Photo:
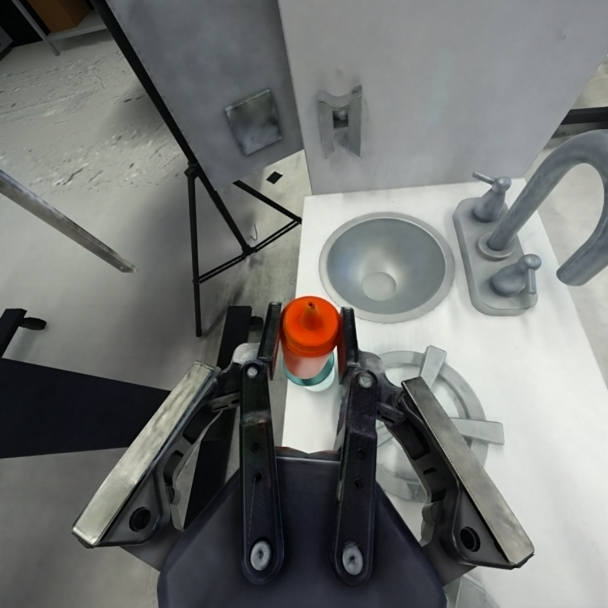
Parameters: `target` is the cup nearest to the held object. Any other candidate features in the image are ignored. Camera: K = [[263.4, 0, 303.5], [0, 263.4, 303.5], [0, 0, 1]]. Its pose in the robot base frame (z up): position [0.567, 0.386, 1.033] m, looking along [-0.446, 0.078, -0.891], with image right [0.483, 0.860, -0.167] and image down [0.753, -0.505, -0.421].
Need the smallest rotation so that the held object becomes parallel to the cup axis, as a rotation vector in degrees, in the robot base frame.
[9, -7, 0]

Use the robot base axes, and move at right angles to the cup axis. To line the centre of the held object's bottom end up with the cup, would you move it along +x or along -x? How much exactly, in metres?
0.0018 m -x

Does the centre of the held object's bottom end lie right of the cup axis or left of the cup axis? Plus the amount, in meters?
0.0005 m left

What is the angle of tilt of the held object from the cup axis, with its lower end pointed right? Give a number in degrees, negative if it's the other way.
-12

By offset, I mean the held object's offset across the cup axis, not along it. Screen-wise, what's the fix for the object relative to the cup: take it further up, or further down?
Take it further up on the screen.

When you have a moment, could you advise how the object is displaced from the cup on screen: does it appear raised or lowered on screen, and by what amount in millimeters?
Lowered, 2.3 mm

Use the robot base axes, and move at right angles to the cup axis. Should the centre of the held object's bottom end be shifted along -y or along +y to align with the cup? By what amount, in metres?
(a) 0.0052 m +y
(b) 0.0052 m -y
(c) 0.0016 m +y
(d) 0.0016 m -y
c

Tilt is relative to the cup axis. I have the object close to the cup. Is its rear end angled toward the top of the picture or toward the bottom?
Bottom

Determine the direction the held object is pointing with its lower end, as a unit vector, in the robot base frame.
[-0.13, -0.16, -0.98]

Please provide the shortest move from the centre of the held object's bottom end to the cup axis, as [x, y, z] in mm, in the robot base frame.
[-1.8, 1.6, 0.0]

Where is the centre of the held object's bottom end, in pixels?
[304, 358]

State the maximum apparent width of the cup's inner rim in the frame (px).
52

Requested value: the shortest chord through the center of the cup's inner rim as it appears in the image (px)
49

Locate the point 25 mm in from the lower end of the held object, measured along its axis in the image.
[305, 350]

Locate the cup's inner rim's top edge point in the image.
[307, 334]

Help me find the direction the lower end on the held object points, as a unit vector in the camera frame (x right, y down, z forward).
[-0.04, 0.40, 0.92]

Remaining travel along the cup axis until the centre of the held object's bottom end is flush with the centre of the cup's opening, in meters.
Hard to tell from this far: about 0.0080 to 0.0330 m. A closer look would help.

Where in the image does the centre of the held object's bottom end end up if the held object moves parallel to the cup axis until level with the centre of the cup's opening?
[306, 361]

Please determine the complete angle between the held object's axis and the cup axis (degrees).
12

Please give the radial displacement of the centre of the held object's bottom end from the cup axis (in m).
0.0024
